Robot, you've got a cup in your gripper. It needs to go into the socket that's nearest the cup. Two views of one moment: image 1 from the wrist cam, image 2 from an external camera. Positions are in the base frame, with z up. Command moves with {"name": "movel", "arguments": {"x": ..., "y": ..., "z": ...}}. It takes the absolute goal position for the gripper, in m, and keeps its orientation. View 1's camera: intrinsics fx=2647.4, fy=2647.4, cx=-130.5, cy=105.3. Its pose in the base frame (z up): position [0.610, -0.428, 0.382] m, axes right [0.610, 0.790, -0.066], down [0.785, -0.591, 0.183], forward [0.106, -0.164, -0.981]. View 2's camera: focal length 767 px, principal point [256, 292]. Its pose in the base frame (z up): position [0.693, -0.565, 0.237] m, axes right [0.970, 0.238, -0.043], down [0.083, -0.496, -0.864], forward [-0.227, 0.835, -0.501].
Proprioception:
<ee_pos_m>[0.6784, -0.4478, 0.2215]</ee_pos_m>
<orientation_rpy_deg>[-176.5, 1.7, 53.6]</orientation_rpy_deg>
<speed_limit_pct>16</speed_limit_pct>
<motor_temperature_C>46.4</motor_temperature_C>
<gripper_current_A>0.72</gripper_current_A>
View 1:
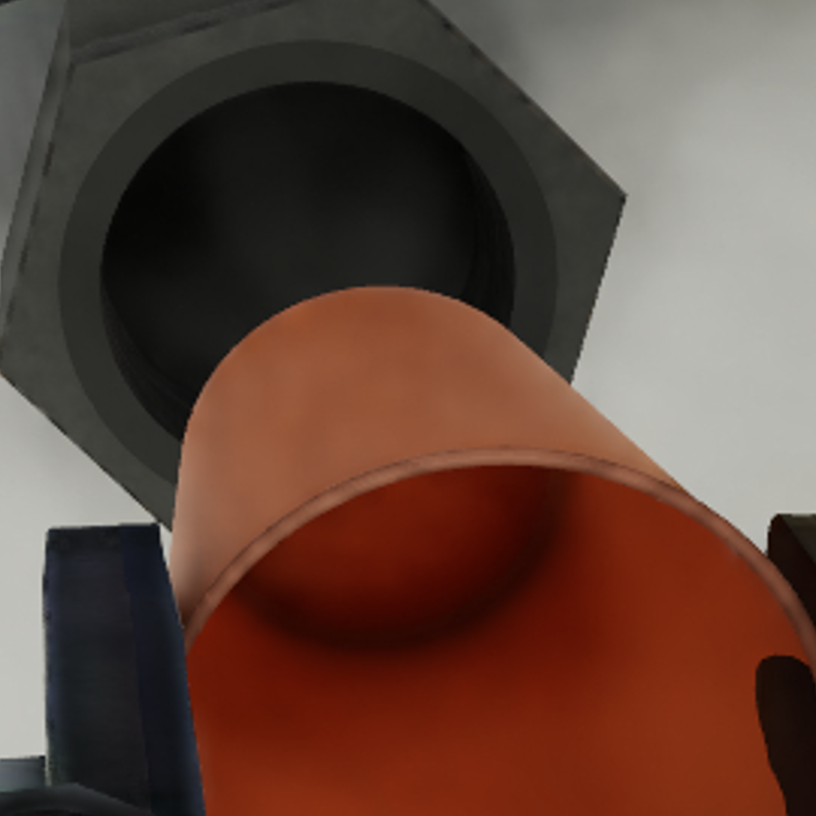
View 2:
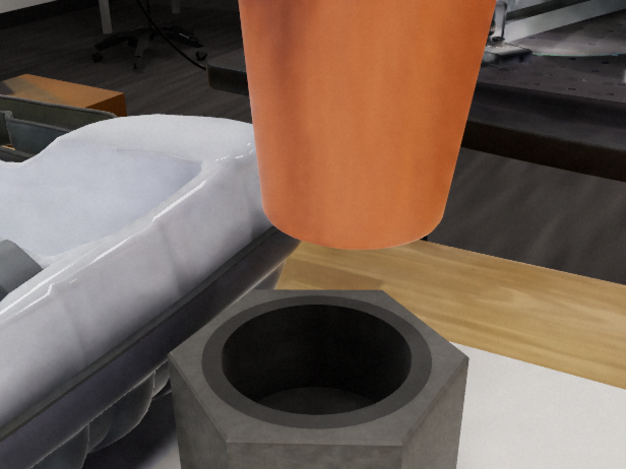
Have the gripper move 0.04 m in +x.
{"name": "movel", "arguments": {"x": 0.7184, "y": -0.4478, "z": 0.2215}}
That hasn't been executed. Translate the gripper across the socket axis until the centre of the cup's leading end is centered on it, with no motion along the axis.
{"name": "movel", "arguments": {"x": 0.6718, "y": -0.4457, "z": 0.2215}}
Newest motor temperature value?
46.4 C
